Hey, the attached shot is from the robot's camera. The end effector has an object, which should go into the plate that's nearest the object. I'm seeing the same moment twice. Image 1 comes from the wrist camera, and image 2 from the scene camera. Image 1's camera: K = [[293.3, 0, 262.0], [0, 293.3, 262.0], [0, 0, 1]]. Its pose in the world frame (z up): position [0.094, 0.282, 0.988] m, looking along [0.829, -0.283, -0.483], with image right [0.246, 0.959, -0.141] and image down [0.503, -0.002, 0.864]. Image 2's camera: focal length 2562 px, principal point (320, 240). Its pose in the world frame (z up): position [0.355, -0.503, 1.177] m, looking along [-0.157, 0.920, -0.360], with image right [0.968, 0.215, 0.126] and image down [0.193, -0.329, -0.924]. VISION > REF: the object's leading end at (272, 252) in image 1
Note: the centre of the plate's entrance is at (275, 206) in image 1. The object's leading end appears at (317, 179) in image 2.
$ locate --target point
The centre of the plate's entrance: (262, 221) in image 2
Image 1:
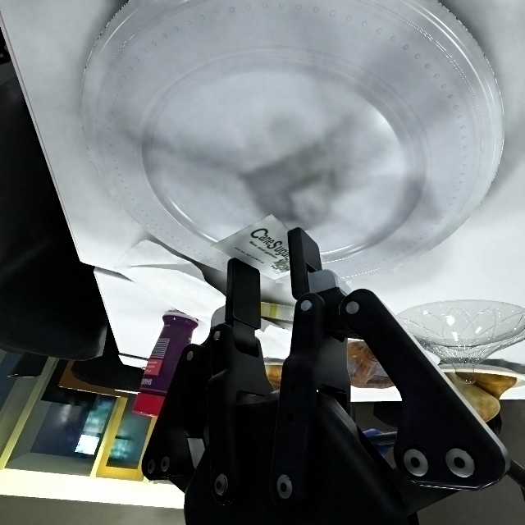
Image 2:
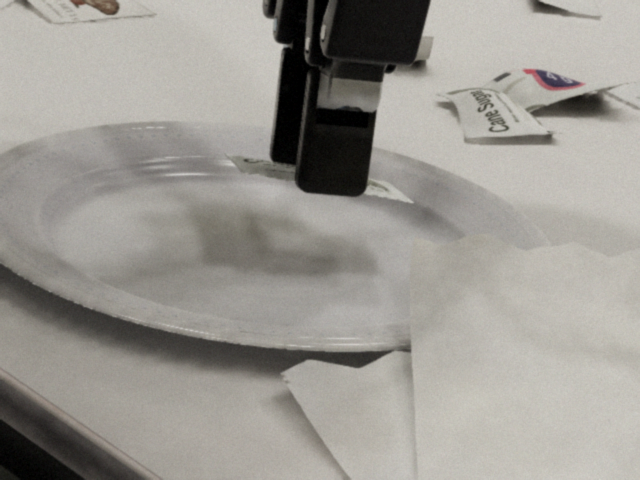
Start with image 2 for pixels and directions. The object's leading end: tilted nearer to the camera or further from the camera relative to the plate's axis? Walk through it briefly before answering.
If it were straight, the object would be seen about 70° from end-on
It's seen about 83° from end-on
Its back end leans 83 - 70 = 13° further from the camera, so its leading end points nearer to the camera
Final answer: nearer
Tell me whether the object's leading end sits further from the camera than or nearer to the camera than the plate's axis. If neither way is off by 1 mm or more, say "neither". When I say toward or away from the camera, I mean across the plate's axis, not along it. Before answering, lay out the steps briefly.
Image 2: leading end at (317, 179), plate at (262, 221)
Image 1: leading end at (272, 252), plate at (275, 206)
Let g be the gap along the axis, d the offset away from image 2's camera, and s the offset to the right in image 2
s ≈ 15.3 mm
In image 2 it looks 15.2 mm out along the axis: 0.93 g + 0.36 d = 15.2
In image 1 it looks 1.9 mm across the axis (right is positive): 0.88 d + 0.48 s = 1.9
Solving: g = 18.7 mm, d = -6.2 mm
Final answer: nearer
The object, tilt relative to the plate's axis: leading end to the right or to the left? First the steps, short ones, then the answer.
Leading end at (317, 179)
10 mm back along its center line: (323, 148)
If it were straight, that would be at (321, 149)
The difference has a component of 2.4 px to the right
At about 3.2 px/mm, that's 2.4 / 3.2 = 0.7 mm
Its back end leans asin(0.7 / 10) = 4° that way, so its leading end points to the left
Final answer: left
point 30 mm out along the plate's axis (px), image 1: (268, 254)
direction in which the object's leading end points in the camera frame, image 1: [-0.09, -0.86, 0.50]
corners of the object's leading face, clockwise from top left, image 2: (219, 153), (387, 183), (417, 205), (241, 173)
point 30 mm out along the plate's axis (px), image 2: (274, 132)
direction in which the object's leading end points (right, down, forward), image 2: [-0.21, 0.97, 0.15]
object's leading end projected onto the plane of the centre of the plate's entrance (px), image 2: (309, 234)
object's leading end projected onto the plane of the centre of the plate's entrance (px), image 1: (276, 224)
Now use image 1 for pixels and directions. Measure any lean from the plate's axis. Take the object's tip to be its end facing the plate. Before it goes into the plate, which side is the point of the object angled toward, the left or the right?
It's angled toward the left.
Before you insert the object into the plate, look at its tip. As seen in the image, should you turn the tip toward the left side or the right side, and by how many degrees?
The right side, 13 degrees
